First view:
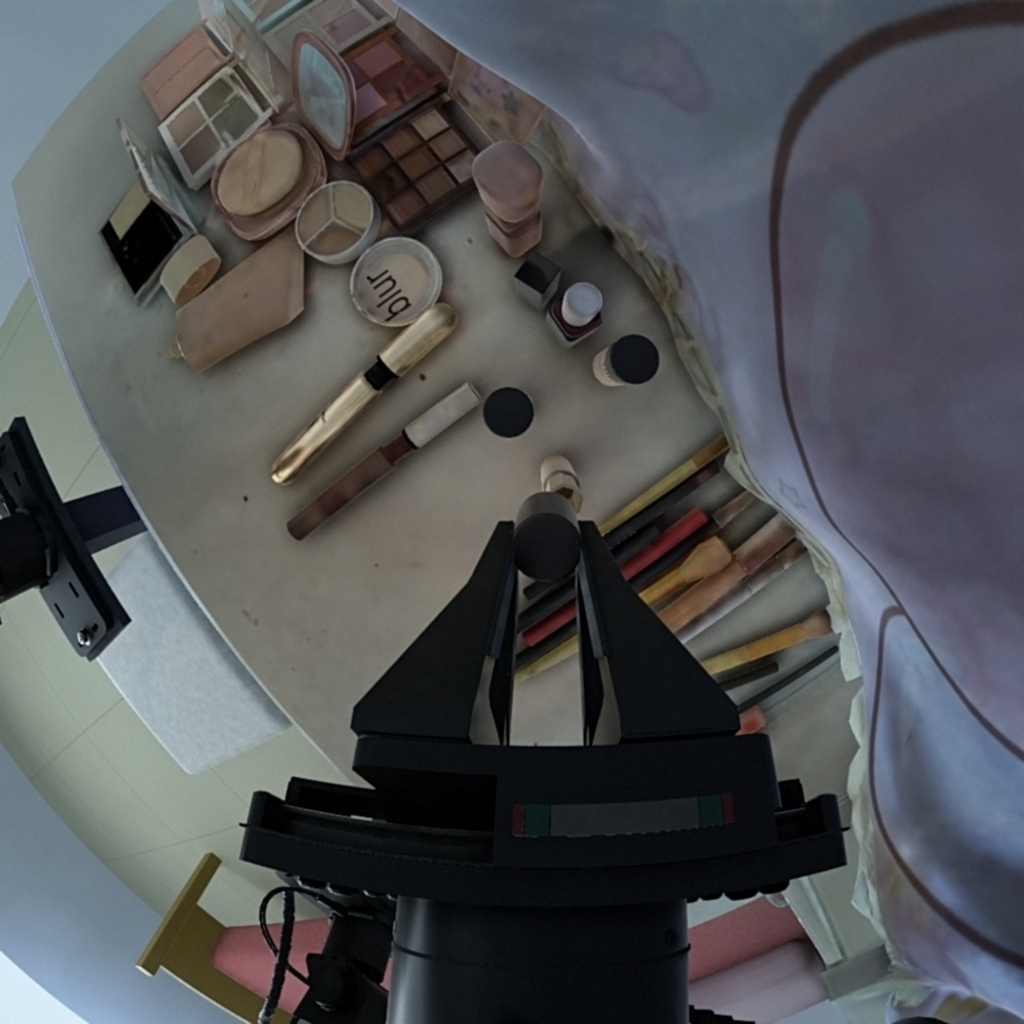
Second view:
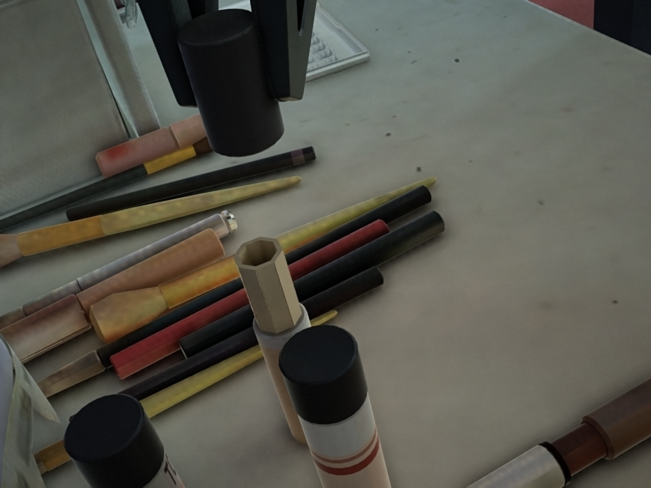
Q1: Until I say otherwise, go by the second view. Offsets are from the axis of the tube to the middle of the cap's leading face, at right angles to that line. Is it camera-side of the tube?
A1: Yes.
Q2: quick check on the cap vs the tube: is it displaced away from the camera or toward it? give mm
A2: toward the camera, 5.2 mm
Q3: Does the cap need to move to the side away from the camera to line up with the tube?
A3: Yes
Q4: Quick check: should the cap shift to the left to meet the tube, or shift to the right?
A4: It should shift to the left.
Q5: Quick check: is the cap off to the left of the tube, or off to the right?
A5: It's off to the right.
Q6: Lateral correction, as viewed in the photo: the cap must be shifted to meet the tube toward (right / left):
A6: Left
